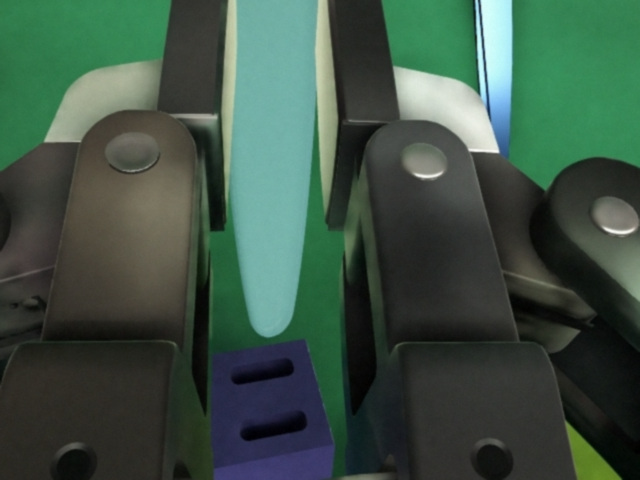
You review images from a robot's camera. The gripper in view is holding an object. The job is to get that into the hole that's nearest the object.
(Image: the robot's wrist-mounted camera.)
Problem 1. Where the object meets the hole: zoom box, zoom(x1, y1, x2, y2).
zoom(140, 110, 430, 400)
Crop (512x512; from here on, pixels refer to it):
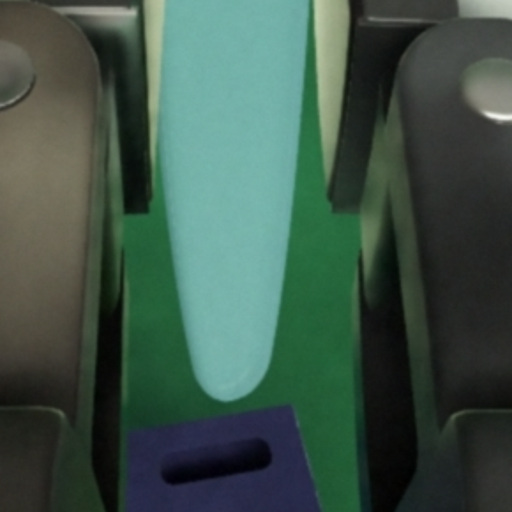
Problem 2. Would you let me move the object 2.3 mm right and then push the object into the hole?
Not yet. That move goes the wrong way. Swing the object's back end 11 degrees towards the camera, pivoting on its leading end. Turn it 14 degrees clockwise, as seen from its back end. Shift the object 2.3 mm left. Then slide it straight in.
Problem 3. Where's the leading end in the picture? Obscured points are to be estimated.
[232, 396]
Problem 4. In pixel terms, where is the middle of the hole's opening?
[215, 461]
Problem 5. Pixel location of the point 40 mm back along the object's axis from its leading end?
[230, 104]
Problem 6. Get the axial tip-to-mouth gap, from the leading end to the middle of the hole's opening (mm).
13.5 mm
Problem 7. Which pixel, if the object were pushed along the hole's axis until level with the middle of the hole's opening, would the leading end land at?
[233, 459]
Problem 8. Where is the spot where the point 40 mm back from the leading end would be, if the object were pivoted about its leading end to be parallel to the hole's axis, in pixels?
[227, 146]
